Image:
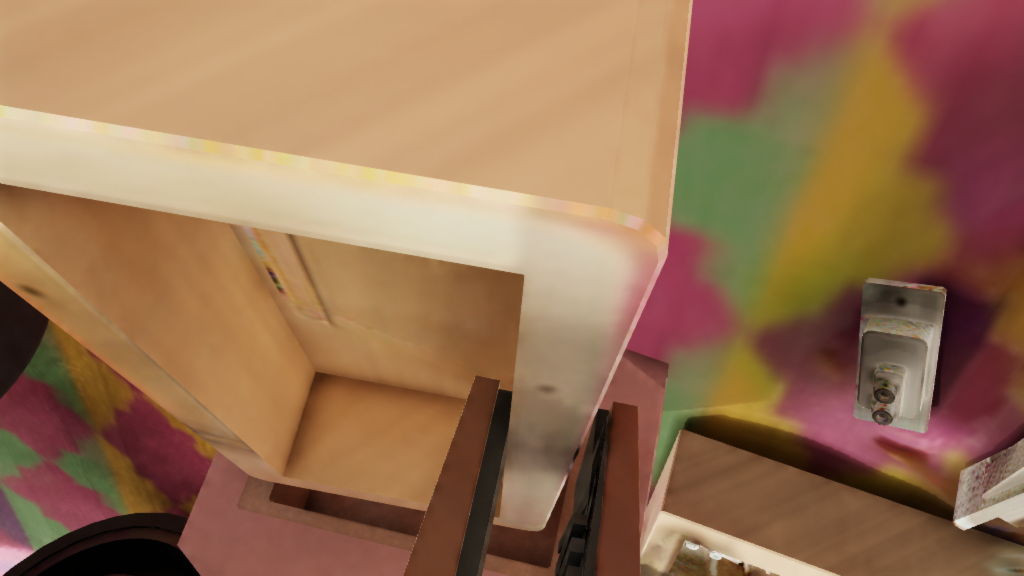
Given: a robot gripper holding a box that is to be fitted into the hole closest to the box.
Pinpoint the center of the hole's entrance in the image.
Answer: (422, 465)
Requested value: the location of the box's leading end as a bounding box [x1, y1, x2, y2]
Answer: [259, 360, 554, 532]
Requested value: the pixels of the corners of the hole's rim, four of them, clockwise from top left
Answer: (314, 376), (578, 429), (549, 569), (267, 500)
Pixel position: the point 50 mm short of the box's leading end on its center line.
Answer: (391, 385)
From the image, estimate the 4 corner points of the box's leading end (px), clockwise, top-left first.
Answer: (298, 360), (554, 407), (534, 532), (259, 479)
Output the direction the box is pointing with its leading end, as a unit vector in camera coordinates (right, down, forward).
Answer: [-0.03, 0.44, 0.90]
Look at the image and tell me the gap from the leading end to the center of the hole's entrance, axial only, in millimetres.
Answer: 12 mm
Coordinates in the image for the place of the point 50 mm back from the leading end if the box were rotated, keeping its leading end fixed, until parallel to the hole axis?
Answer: (359, 379)
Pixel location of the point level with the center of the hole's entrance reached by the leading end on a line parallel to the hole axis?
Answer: (420, 454)
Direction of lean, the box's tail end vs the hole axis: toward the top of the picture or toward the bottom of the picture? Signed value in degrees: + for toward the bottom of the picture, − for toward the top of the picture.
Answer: +2
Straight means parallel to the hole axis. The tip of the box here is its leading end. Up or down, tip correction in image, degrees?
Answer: Down 2°
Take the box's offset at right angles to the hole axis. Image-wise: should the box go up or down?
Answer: Down
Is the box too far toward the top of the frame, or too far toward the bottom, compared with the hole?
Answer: Too far toward the top
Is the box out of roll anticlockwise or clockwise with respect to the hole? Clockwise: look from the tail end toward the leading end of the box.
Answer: anticlockwise
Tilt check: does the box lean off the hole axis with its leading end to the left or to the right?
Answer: left
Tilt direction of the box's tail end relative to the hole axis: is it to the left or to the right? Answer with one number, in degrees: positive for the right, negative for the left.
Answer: +9
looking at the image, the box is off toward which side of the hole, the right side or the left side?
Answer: the left side
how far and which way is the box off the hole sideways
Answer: 1 mm left
